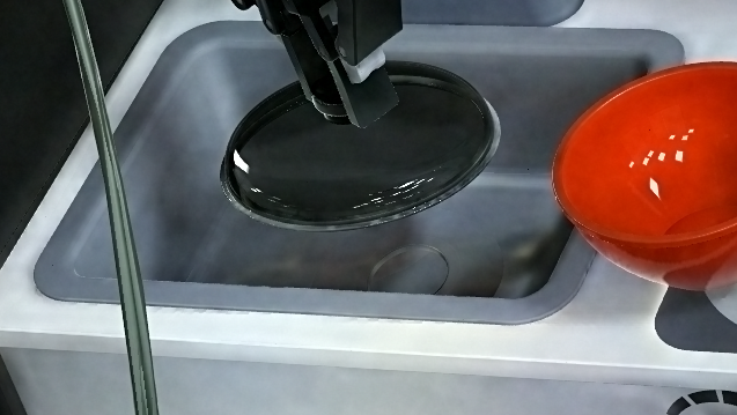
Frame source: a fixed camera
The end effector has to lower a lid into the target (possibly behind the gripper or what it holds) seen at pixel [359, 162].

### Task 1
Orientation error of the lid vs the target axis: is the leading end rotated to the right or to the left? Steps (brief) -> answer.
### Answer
Leading end at (360, 155)
10 mm back along its center line: (356, 135)
If it were straight, that would be at (354, 137)
The difference has a component of 2.6 px to the right
At about 2.36 px/mm, that's 2.6 / 2.36 = 1.1 mm
Its top leans asin(1.1 / 10) = 6° that way, so its leading end points to the left
So: Left
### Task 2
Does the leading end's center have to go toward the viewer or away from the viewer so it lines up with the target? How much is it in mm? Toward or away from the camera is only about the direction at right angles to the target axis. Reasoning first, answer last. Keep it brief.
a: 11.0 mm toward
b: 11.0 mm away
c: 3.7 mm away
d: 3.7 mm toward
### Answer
Leading end at (360, 155), target at (359, 162)
Gap along the axis ≈ 11.4 mm
Pushed straight in, it lands at (367, 175)
Its miss has a component of 15.5 px toward the viewer
Scale that way ≈ 1.41 px/mm
Offset = 15.5 / 1.41 = 11.0 mm
So: b
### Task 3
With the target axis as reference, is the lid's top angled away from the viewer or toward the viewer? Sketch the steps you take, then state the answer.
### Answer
If it were straight, the lid would be seen about 53° from end-on
It's seen about 59° from end-on
Its top leans 59 - 53 = 6° away from the viewer, so its leading end points toward the viewer
So: Away
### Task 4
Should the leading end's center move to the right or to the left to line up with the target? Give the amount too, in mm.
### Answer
Left, 1.6 mm
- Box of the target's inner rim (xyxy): [58, 38, 659, 300]
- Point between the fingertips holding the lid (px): (353, 101)
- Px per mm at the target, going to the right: 2.3
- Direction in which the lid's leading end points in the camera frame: [0.19, 0.85, 0.50]
